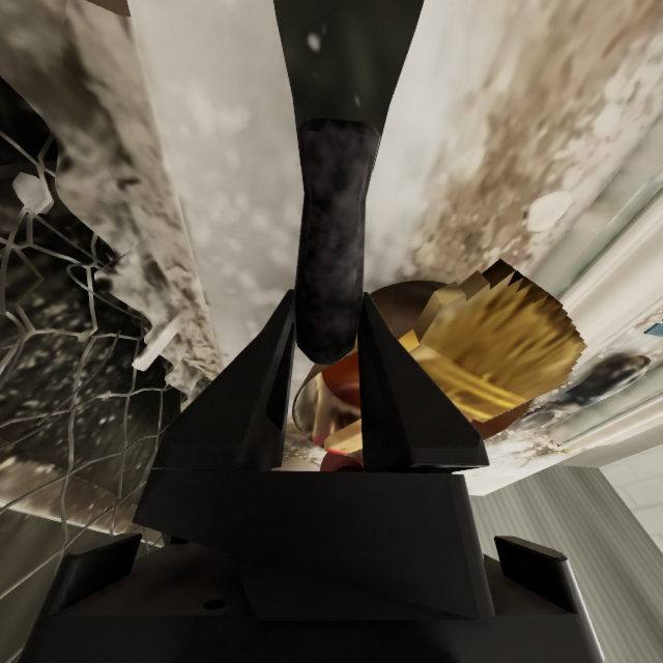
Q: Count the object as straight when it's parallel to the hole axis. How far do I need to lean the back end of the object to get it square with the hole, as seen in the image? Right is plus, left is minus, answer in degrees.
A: -7°
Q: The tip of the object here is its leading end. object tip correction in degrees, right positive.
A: 7
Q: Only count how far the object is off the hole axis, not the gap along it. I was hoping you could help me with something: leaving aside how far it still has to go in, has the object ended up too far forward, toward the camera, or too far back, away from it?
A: back
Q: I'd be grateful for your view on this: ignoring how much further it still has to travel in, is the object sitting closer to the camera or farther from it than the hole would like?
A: farther
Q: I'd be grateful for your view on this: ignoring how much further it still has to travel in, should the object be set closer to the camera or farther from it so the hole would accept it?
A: closer
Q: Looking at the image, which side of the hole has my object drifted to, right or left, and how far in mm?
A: Left, 12 mm
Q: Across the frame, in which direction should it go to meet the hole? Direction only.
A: right
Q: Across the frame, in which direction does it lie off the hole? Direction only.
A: left
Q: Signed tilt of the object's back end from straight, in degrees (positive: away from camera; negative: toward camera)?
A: +3°
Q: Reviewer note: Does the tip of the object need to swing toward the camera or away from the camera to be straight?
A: The tip needs to swing 3° away from the camera.
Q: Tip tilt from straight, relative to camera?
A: 3° toward the camera.
